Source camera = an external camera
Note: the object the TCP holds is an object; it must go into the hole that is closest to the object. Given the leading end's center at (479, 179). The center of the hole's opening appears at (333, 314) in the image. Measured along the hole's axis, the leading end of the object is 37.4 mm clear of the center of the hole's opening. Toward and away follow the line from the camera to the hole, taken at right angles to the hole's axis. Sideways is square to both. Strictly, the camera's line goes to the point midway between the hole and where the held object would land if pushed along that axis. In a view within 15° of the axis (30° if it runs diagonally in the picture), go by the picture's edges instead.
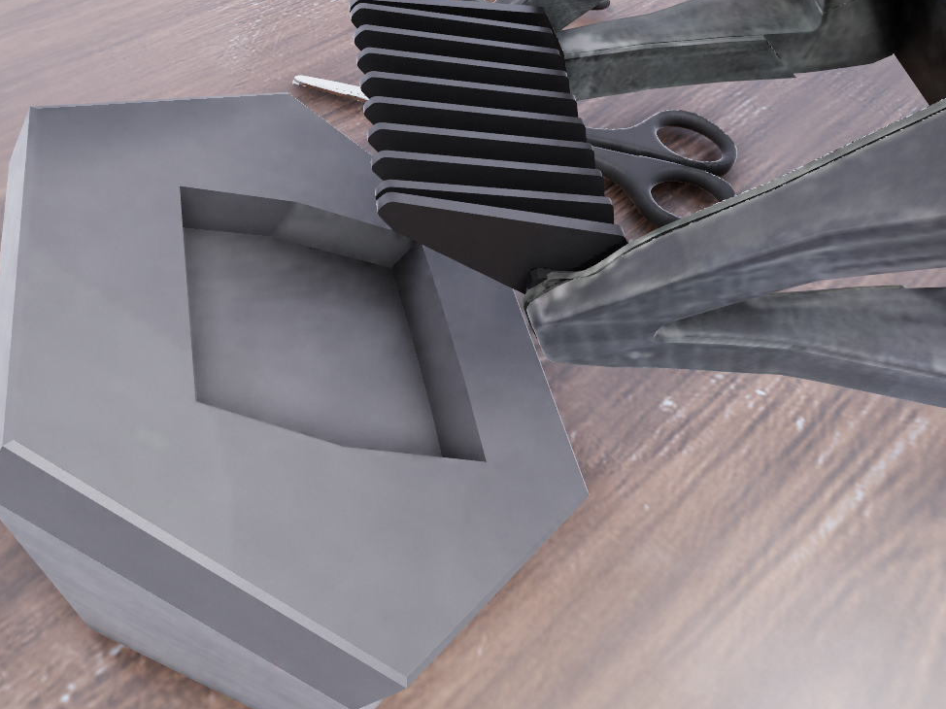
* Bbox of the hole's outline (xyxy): [178, 166, 489, 462]
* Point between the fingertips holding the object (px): (511, 182)
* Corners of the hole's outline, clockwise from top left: (178, 166), (422, 239), (489, 462), (197, 431)
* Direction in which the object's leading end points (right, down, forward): [-0.65, 0.46, 0.60]
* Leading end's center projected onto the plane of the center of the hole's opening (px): (352, 311)
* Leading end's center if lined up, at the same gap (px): (460, 180)
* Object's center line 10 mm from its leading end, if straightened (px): (521, 135)
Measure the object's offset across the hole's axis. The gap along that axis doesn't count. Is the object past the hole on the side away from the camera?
Yes
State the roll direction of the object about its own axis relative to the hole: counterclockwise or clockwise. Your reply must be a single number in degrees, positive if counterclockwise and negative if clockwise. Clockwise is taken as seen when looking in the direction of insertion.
-3
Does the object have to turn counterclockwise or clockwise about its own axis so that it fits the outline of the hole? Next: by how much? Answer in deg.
3° counterclockwise
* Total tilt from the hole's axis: 9°
